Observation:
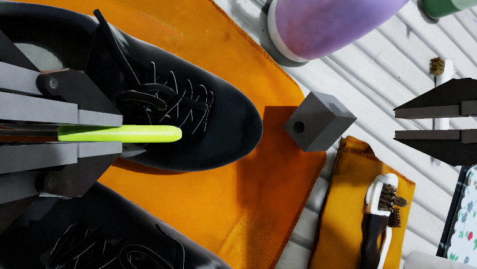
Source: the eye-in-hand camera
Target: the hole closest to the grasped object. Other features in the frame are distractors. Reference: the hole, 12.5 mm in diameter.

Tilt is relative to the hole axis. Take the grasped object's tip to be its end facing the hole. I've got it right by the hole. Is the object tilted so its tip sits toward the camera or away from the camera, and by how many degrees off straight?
Tip toward the camera, 14°
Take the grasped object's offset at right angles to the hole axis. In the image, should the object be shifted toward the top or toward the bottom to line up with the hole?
Toward the top
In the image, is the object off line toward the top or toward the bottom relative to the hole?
Toward the bottom
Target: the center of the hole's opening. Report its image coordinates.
(298, 127)
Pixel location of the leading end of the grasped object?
(180, 133)
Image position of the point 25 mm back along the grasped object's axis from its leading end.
(138, 133)
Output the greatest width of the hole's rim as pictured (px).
13 px
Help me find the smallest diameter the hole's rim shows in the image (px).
11 px
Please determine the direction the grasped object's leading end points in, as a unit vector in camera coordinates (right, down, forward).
[0.85, 0.01, 0.53]
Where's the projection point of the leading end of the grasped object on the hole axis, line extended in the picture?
(177, 121)
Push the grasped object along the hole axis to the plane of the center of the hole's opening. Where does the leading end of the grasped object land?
(301, 135)
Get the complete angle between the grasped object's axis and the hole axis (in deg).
14°
